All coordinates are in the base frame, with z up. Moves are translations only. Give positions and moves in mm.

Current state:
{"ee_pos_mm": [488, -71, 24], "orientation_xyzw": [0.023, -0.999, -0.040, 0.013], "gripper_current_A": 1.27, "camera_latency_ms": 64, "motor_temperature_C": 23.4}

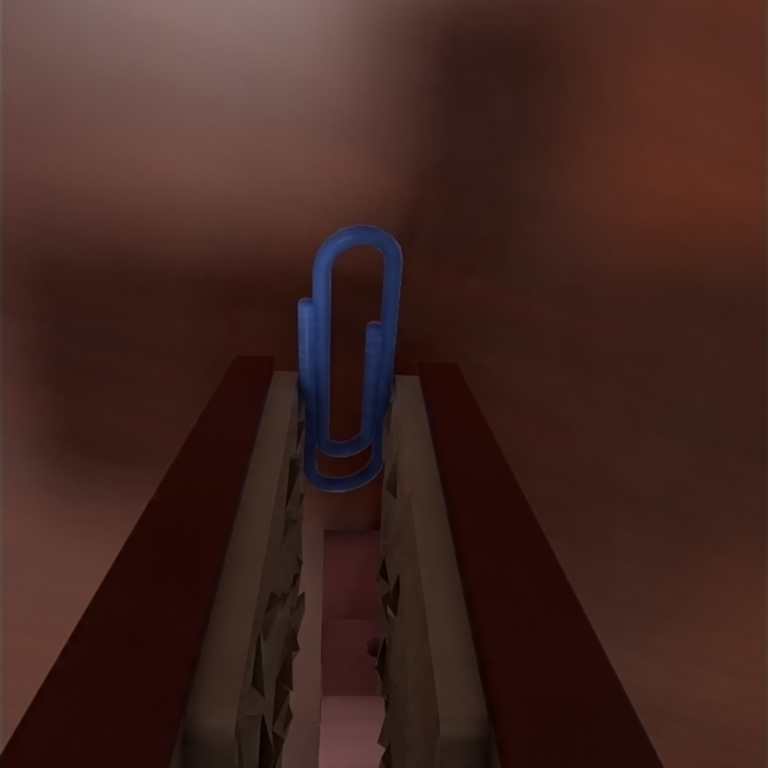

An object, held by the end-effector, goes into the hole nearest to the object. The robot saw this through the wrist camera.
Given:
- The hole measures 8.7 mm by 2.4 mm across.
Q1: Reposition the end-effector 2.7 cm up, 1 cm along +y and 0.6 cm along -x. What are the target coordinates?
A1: [482, -61, 51]
